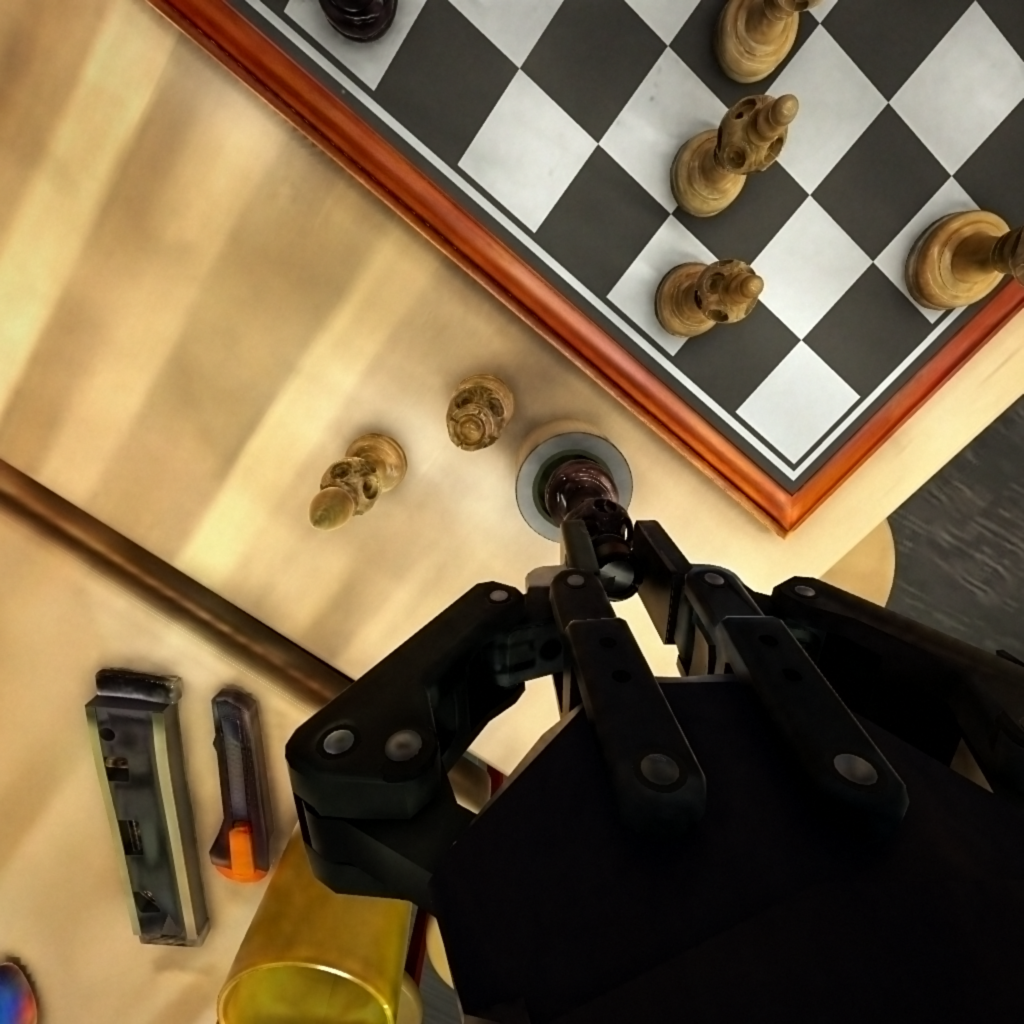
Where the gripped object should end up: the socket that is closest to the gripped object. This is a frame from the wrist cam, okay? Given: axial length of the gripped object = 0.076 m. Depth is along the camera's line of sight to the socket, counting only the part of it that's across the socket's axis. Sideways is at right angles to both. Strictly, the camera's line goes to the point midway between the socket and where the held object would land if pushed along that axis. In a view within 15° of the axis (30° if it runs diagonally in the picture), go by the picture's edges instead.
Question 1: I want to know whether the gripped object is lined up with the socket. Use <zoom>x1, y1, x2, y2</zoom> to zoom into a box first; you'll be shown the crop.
<zoom>490, 430, 670, 610</zoom>
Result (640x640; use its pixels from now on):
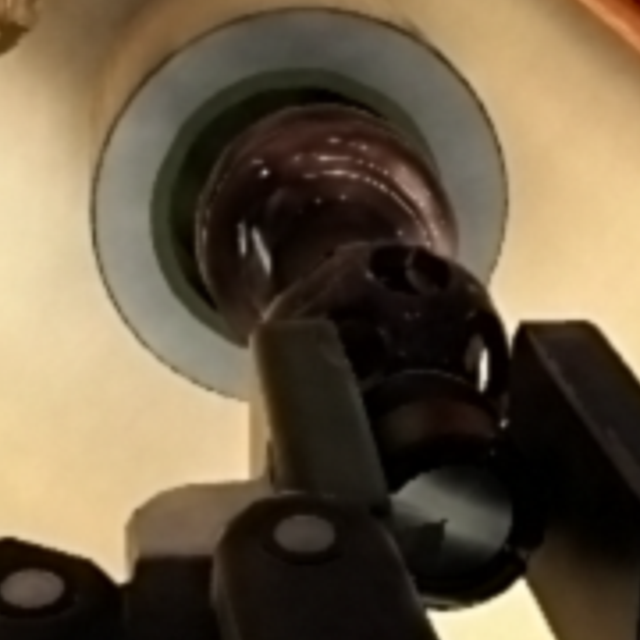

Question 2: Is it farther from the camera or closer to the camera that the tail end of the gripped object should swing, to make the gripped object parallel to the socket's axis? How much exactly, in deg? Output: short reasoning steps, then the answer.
Leading end at [320, 225]
50 mm back along its center line: [397, 383]
If it were straight, that would be at [385, 379]
The difference has a component of 8.3 px farther from the camera
At about 9.7 px/mm, that's 8.3 / 9.7 = 0.9 mm
Its tail end leans asin(0.9 / 50) = 1° that way, so its leading end points closer to the camera
Answer: closer, 1°

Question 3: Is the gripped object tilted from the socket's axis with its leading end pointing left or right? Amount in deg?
left, 1°
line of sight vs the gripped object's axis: 19°
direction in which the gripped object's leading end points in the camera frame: [-0.02, -0.33, 0.94]
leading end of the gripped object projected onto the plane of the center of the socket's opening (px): [314, 210]
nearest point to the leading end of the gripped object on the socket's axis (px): [305, 230]
